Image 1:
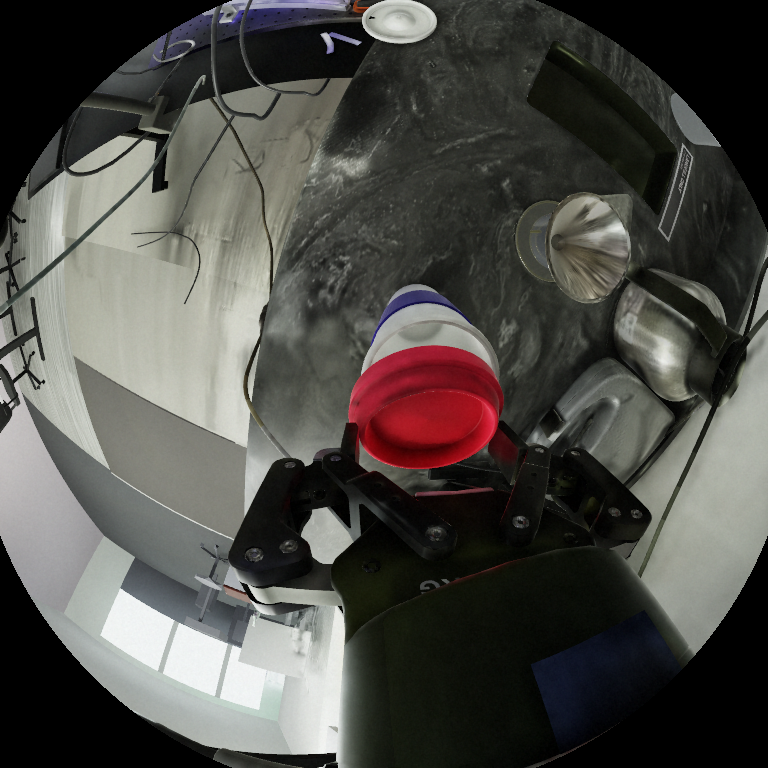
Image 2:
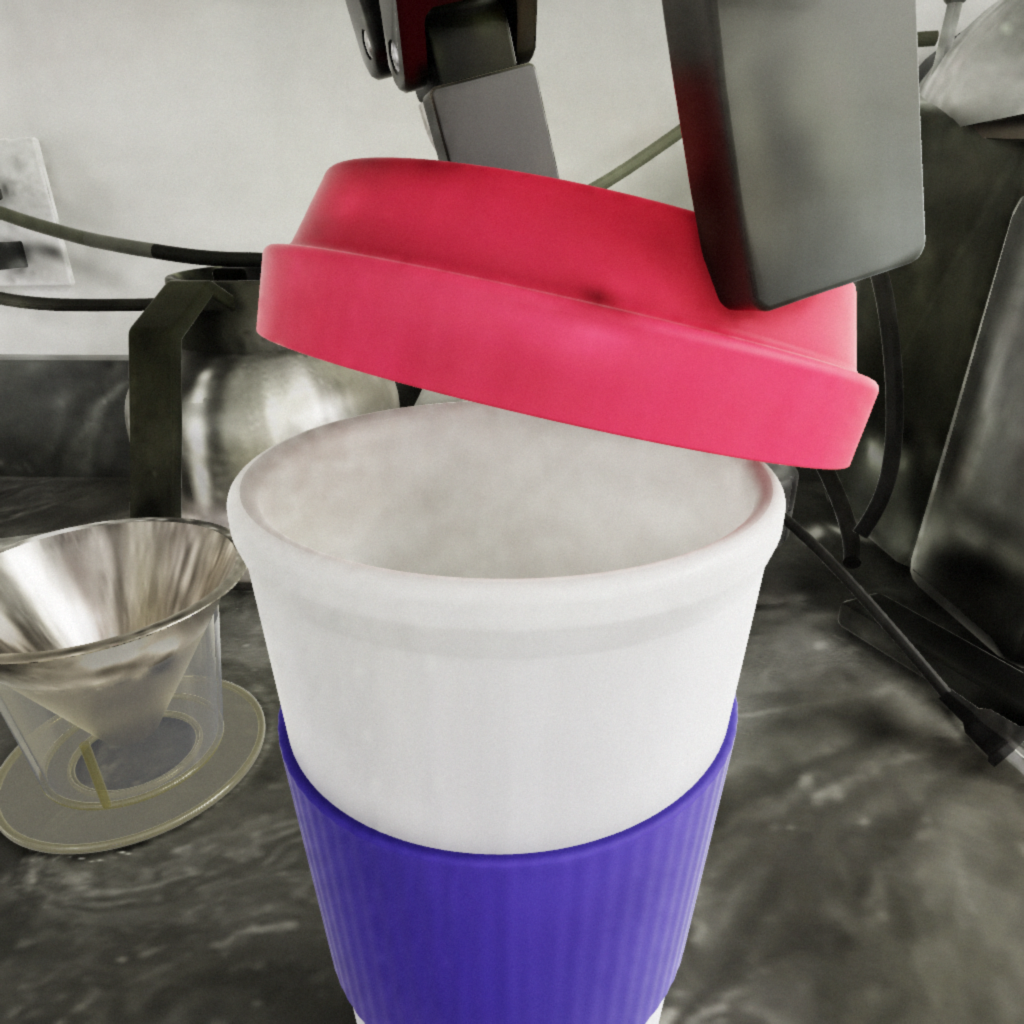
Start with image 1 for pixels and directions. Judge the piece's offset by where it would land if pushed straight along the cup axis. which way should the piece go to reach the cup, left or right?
right

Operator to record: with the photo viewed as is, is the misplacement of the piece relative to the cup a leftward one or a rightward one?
Leftward

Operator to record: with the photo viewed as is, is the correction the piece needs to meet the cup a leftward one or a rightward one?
Rightward

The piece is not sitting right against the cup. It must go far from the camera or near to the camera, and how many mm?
Near to the camera, by 5.1 mm.

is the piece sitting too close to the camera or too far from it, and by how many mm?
too far from the camera, 5.1 mm

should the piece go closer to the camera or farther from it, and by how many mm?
closer to the camera, 5.1 mm

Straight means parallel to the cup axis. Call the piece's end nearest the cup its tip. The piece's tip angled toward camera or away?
toward

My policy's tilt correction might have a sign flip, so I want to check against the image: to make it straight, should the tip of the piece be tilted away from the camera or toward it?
The tip should be tilted away from the camera.
